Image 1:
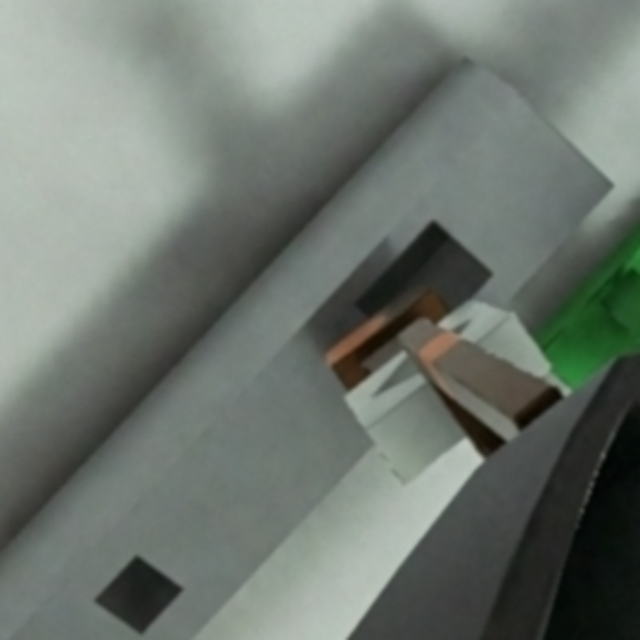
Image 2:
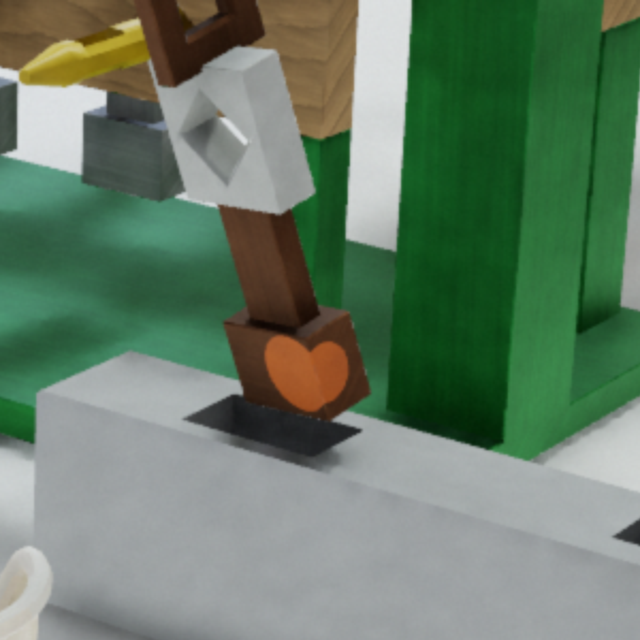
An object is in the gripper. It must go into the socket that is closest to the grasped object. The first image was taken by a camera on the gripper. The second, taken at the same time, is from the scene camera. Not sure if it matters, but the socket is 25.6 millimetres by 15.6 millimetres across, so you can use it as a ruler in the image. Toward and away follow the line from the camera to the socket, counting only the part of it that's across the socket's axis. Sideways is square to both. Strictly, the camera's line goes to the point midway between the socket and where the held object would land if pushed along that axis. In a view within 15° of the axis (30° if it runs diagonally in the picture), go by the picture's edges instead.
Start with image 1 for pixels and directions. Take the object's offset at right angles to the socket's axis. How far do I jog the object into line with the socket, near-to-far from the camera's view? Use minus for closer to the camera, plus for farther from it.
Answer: -1.7 mm
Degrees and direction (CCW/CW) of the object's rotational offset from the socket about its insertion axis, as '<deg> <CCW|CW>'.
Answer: 13 CW
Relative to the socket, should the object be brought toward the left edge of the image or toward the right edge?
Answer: It should be brought toward the right edge.
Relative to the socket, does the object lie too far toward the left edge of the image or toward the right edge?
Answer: It lies too far toward the left edge.
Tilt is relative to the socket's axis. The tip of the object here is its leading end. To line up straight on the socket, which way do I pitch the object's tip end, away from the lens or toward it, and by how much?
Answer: Toward the lens, 17°
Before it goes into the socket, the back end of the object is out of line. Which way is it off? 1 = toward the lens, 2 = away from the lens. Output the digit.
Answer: 1
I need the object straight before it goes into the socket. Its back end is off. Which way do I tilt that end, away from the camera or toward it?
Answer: Away from the camera.
